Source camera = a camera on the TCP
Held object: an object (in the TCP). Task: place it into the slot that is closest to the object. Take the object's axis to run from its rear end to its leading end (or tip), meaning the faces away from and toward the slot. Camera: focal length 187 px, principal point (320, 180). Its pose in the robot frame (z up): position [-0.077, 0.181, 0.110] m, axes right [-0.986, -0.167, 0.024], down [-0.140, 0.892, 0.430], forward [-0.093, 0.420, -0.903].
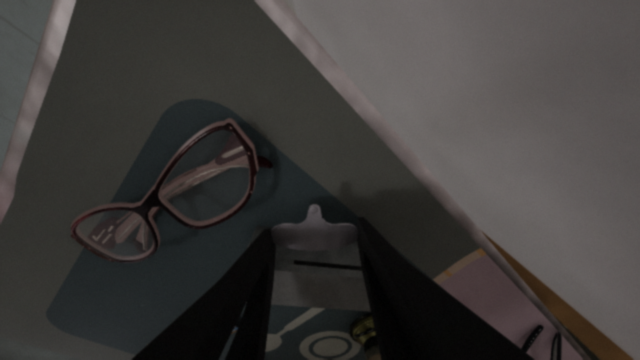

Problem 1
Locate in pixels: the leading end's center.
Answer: (314, 249)
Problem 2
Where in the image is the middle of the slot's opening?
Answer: (330, 265)
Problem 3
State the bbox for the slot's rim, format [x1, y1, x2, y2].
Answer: [293, 260, 367, 271]
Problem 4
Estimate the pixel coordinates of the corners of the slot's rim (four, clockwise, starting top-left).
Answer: (294, 260), (366, 266), (367, 271), (293, 264)
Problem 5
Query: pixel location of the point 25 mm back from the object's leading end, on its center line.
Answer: (314, 209)
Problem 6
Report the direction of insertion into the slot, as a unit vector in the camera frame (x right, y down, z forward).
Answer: [-0.17, 0.89, 0.42]
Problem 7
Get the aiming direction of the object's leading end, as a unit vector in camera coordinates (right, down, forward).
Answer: [-0.02, 0.90, 0.43]
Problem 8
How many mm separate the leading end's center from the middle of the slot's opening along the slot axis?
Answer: 20.3 mm
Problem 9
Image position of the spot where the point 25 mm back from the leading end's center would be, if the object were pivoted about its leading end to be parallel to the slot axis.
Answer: (322, 209)
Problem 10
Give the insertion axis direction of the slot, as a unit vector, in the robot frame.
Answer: [0.00, 1.00, 0.00]
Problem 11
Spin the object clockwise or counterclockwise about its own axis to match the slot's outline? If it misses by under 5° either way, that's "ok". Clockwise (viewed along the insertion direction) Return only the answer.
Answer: ok
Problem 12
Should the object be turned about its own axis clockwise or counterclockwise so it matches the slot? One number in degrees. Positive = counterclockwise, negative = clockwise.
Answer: 0
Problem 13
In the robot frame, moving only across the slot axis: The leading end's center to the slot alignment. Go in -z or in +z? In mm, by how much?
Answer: -z, 8.8 mm
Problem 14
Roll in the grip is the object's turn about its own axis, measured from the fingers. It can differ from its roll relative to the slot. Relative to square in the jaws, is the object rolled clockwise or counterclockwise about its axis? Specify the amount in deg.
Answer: 0°
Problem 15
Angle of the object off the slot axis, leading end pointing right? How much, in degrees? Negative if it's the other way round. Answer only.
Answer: +8
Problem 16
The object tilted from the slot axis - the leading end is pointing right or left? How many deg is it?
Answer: Right, 8°
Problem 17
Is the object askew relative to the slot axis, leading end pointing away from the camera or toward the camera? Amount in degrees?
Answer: Away, 2°
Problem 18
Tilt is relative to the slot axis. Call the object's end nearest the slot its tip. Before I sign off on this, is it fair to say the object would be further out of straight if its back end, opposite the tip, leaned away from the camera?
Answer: No
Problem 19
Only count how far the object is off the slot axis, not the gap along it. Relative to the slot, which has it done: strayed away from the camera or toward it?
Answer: toward
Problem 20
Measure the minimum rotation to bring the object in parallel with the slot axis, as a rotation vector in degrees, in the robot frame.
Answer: [0, 0, -9]
